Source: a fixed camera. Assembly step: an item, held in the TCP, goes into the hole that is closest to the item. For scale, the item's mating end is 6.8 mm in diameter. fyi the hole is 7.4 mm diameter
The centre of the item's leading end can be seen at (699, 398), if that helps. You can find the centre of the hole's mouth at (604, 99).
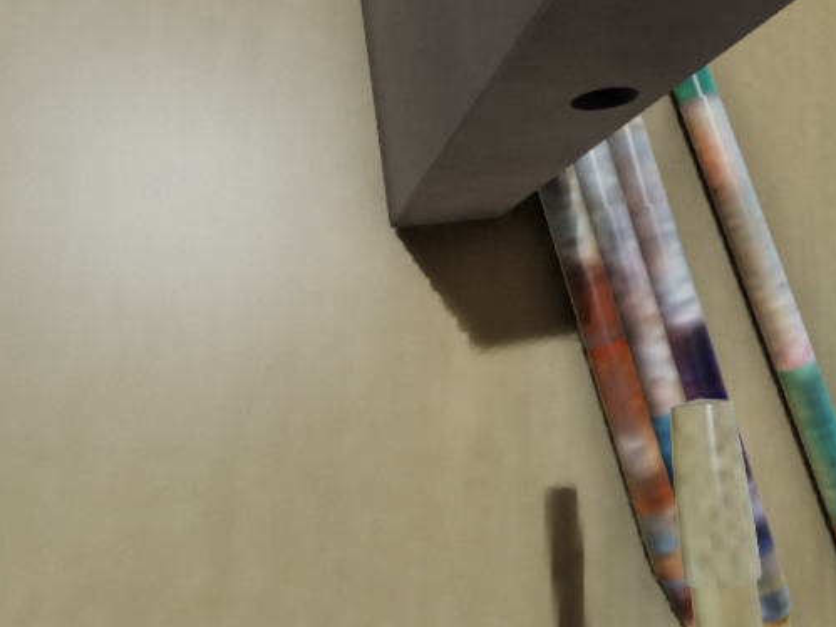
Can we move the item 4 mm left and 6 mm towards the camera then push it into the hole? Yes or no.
No. That move goes the wrong way. Tilt the item's back end 2.9° right and 5.5° away from the camera, pivoting on its leading end. Shift the item 4 mm left and 6 mm away from the camera. Then slide it straight in.
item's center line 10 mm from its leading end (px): (714, 513)
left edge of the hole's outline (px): (569, 105)

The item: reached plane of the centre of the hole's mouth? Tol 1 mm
no
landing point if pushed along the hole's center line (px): (642, 73)
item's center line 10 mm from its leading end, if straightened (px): (719, 510)
